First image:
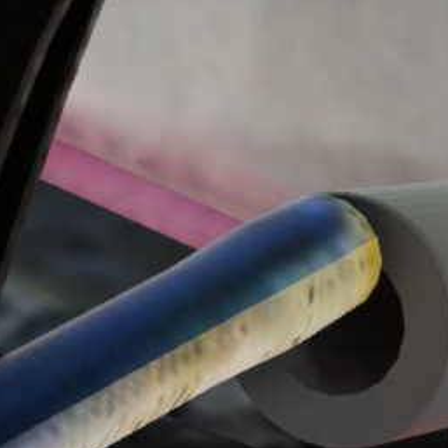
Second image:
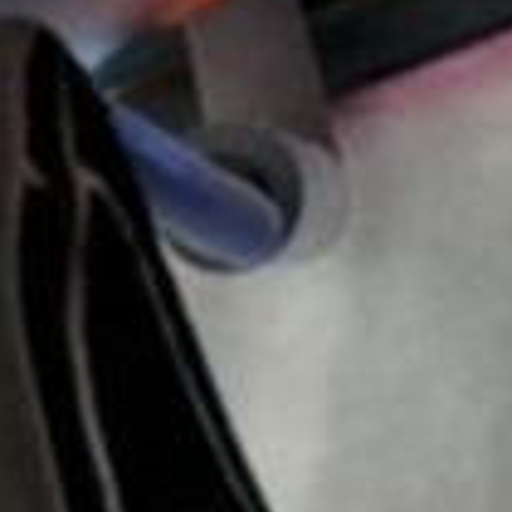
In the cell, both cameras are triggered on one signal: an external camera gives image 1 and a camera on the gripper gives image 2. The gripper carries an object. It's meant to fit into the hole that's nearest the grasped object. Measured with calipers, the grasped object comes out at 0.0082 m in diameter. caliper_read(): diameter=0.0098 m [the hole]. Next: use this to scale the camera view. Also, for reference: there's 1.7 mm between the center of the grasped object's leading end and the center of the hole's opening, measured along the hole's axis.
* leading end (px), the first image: (326,253)
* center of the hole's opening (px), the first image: (336,321)
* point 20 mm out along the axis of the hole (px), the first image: (193,346)
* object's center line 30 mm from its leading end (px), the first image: (95,379)
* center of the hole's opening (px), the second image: (226,196)
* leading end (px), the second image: (246,230)
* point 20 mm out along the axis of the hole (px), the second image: (183,191)
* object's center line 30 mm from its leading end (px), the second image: (153,175)
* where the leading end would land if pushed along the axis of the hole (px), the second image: (249,230)
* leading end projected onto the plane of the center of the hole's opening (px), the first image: (337,252)
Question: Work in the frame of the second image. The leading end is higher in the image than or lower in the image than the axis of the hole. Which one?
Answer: lower
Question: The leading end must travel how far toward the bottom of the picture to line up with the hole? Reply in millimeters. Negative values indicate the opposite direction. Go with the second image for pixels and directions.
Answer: -4
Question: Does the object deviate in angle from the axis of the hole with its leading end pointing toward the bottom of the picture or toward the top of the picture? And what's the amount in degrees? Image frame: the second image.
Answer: down, 10°
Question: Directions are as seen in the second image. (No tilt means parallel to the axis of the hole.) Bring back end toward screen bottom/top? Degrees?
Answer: Toward screen bottom, 10°
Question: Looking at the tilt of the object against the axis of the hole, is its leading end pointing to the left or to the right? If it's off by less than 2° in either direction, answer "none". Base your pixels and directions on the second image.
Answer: right
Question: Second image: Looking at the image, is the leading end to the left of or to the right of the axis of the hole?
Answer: right
